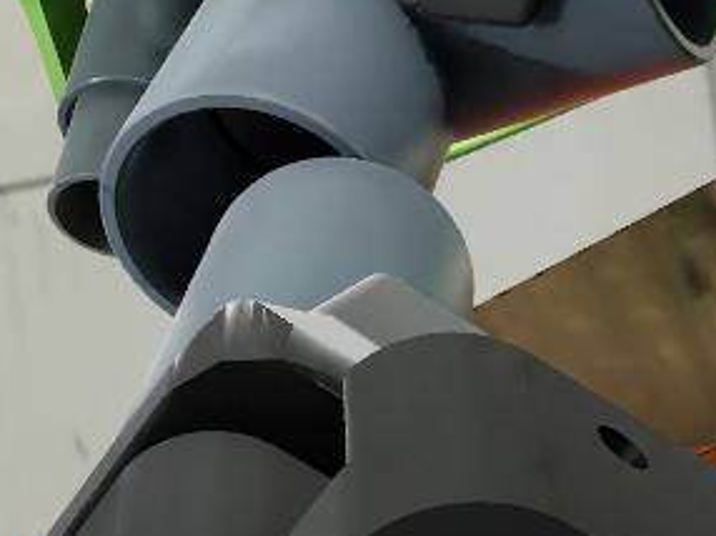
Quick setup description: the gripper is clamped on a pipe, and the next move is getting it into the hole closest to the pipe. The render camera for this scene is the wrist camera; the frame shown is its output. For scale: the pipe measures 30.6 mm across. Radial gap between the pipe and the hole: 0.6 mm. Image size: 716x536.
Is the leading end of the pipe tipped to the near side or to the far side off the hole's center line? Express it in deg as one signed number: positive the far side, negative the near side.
+17

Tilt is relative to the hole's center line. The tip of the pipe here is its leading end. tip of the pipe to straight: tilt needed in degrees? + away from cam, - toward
-17°

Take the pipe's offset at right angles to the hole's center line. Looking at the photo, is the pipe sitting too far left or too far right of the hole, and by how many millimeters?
Too far right, 12 mm

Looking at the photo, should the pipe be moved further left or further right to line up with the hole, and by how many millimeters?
Further left, 12 mm

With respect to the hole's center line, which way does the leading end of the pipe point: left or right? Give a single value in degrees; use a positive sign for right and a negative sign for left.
-2

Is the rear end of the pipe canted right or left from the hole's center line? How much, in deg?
2° right

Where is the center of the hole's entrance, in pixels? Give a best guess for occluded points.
(248, 228)

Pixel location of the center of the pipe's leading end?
(339, 283)

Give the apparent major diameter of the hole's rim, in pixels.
276

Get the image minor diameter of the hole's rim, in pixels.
213

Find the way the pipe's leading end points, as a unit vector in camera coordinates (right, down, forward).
[0.15, -0.33, 0.93]

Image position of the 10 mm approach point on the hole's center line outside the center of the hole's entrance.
(223, 278)

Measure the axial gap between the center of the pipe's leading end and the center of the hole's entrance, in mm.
7

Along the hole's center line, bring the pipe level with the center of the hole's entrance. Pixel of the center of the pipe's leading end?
(354, 247)
